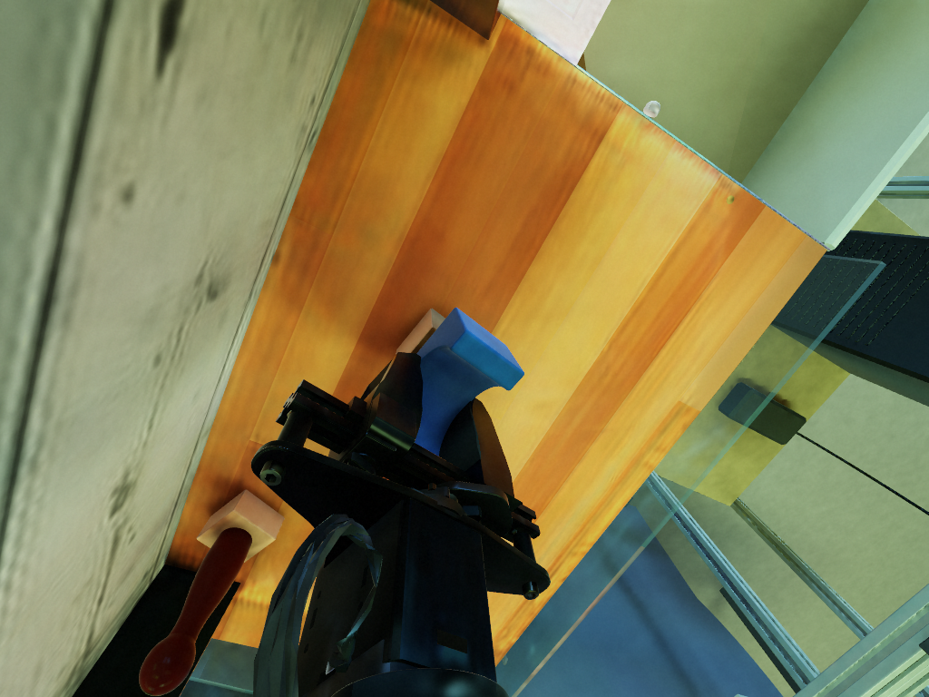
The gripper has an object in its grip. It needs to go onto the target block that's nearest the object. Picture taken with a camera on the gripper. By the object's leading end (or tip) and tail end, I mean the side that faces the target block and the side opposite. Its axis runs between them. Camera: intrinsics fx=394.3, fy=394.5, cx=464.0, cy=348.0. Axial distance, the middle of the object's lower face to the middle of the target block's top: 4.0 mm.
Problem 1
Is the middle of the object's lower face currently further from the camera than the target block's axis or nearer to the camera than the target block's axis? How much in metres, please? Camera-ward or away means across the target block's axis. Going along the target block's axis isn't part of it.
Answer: 0.002 m further
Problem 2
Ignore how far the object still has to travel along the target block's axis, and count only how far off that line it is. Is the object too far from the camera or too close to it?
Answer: Too far from the camera, by 2 mm.
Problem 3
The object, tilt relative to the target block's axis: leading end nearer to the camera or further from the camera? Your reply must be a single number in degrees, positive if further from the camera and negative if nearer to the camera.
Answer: -2
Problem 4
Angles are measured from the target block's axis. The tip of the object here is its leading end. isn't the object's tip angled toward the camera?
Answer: yes
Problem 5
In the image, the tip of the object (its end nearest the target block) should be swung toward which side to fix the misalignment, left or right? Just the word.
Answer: right
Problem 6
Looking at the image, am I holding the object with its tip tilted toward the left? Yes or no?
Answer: Yes
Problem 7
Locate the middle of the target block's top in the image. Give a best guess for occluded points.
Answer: (437, 369)
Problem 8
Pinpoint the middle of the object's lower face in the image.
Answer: (437, 377)
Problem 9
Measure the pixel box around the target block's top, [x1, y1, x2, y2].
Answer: [390, 325, 483, 410]
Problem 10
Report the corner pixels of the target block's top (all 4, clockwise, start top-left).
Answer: (432, 325), (483, 363), (441, 410), (390, 375)
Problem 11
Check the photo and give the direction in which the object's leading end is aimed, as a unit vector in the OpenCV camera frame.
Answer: [-0.17, -0.38, 0.91]
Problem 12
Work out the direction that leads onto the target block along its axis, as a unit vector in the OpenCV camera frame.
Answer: [-0.09, -0.37, 0.93]
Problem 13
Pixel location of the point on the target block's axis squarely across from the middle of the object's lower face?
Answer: (437, 373)
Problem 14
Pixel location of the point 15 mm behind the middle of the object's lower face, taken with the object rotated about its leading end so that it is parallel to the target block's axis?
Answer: (439, 393)
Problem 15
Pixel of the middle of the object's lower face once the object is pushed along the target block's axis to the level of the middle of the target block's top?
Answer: (437, 373)
